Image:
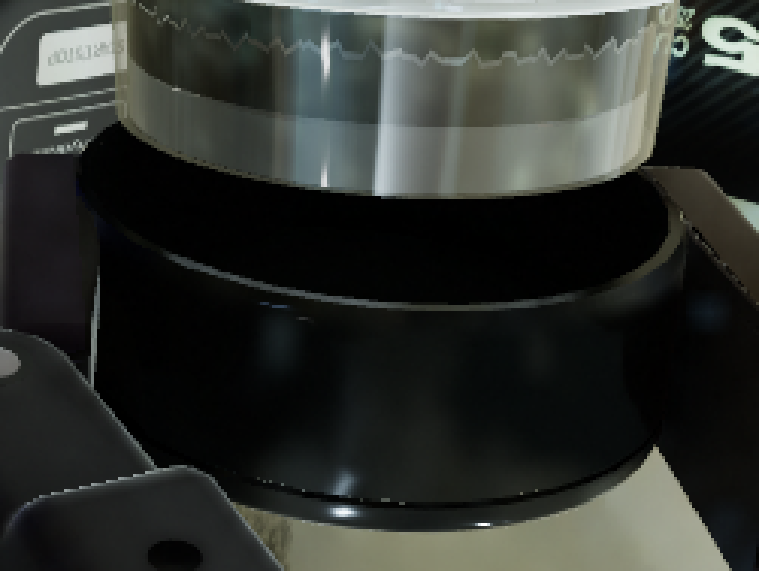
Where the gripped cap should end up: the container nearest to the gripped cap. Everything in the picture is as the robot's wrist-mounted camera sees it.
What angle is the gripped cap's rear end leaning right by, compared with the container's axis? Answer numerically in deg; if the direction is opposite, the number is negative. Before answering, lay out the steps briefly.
Leading end at (373, 181)
10 mm back along its center line: (364, 282)
If it were straight, that would be at (366, 285)
The difference has a component of 2.5 px left
At about 11.05 px/mm, that's 2.5 / 11.05 = 0.2 mm
Its rear end leans asin(0.2 / 10) = 1° that way, so its leading end points right
Answer: -1

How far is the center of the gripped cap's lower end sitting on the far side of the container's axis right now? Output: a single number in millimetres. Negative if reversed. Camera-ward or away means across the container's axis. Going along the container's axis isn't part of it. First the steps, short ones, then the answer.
Leading end at (373, 181), container at (379, 115)
Gap along the axis ≈ 5.1 mm
Pushed straight on, it lands at (376, 127)
Its miss has a component of 11.6 px to the near side
Scale that way ≈ 2.93 px/mm
Offset = 11.6 / 2.93 = 4.0 mm
Answer: -4.0

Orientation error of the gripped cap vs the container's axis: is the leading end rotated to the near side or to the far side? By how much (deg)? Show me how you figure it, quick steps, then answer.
Leading end at (373, 181)
10 mm back along its center line: (364, 282)
If it were straight, that would be at (366, 285)
The difference has a component of 2.3 px to the far side
At about 3.89 px/mm, that's 2.3 / 3.89 = 0.6 mm
Its rear end leans asin(0.6 / 10) = 3° that way, so its leading end points to the near side
Answer: 3° to the near side
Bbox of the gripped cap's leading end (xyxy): [70, 85, 687, 314]
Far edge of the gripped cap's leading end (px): (379, 89)
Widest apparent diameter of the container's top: 541 px
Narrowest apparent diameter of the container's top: 141 px
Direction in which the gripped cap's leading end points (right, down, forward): [0.04, -0.96, -0.26]
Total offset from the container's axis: 4.0 mm
